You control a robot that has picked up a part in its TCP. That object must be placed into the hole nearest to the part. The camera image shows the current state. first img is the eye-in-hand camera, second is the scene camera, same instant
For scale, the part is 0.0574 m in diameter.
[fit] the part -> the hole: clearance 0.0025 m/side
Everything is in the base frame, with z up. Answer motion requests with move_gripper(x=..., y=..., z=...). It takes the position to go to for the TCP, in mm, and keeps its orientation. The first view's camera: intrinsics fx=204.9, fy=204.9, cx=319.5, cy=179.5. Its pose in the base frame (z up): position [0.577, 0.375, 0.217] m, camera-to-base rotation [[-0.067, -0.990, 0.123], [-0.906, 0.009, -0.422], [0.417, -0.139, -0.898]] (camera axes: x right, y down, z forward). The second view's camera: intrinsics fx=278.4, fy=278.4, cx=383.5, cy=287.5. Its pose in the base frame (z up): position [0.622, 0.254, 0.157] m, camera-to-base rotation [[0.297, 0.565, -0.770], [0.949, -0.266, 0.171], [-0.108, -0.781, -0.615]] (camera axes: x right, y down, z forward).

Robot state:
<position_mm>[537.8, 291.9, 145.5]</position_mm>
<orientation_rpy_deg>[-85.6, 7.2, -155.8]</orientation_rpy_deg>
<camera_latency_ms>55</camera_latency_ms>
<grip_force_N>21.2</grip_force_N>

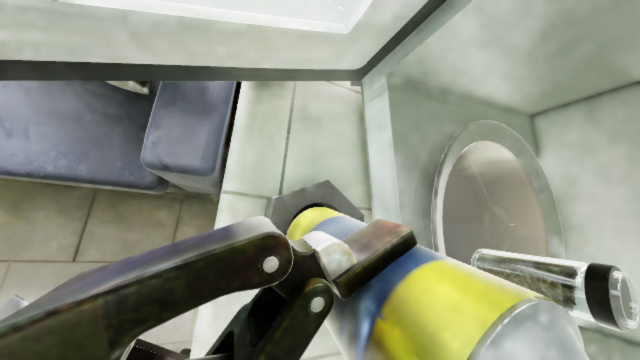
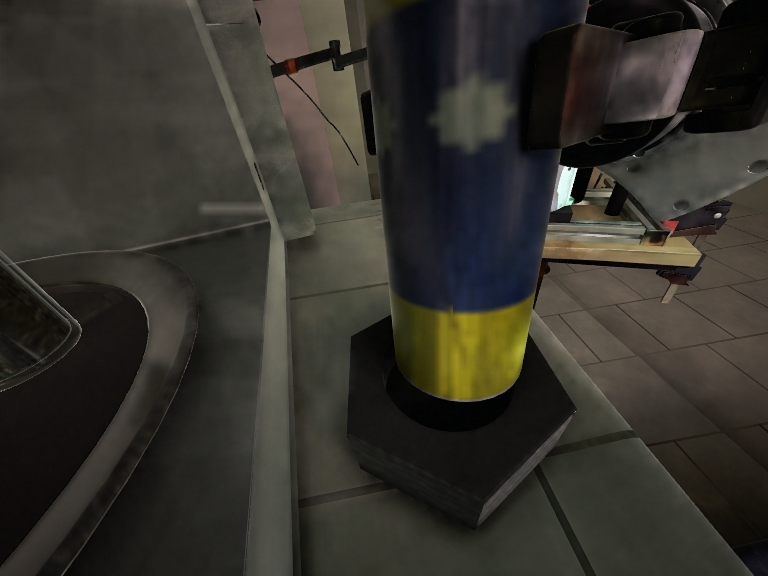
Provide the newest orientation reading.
[-85.6, 7.2, -155.8]
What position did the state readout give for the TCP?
[537.8, 291.9, 145.5]
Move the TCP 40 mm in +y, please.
move_gripper(x=537.8, y=331.9, z=145.5)
